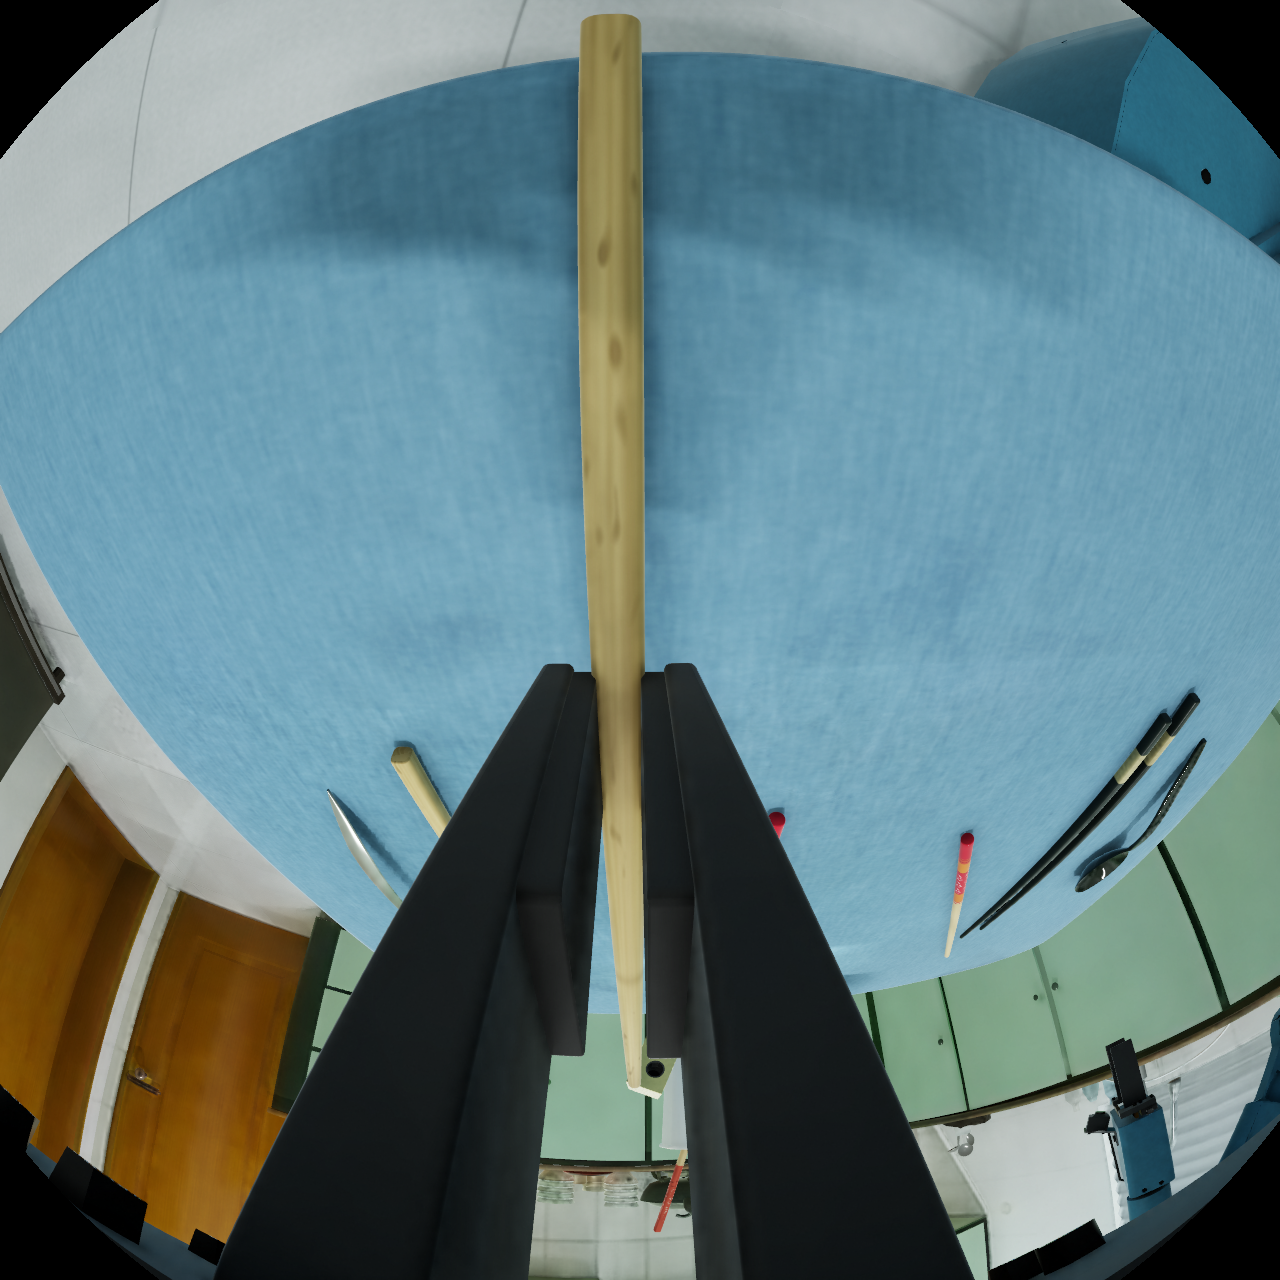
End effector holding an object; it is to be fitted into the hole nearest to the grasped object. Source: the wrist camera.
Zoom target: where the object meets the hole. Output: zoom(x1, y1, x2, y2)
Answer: zoom(580, 1060, 680, 1160)
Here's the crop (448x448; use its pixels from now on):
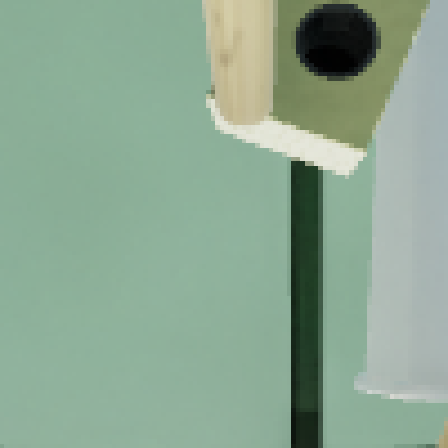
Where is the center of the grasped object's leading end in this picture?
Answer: (244, 106)
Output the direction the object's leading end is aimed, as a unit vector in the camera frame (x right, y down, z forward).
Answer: [0.01, 0.91, 0.42]
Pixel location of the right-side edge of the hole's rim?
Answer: (373, 40)
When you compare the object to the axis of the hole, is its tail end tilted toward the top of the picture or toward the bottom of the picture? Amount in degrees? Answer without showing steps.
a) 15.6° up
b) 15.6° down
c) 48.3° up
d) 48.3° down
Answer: a
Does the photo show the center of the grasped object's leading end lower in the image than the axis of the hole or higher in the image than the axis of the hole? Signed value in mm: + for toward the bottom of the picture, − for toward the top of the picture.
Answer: +8
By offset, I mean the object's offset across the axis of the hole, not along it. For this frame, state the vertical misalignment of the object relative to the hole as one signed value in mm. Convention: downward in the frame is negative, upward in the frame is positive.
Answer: -8 mm
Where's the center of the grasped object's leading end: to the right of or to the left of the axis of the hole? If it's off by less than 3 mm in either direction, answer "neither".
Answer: Left
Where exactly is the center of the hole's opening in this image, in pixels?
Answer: (337, 41)
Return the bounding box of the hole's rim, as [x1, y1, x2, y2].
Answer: [301, 8, 373, 73]
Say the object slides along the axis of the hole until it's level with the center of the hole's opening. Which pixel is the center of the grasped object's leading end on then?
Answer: (248, 129)
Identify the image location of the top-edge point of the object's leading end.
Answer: (244, 81)
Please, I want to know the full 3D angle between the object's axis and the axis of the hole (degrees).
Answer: 15.6
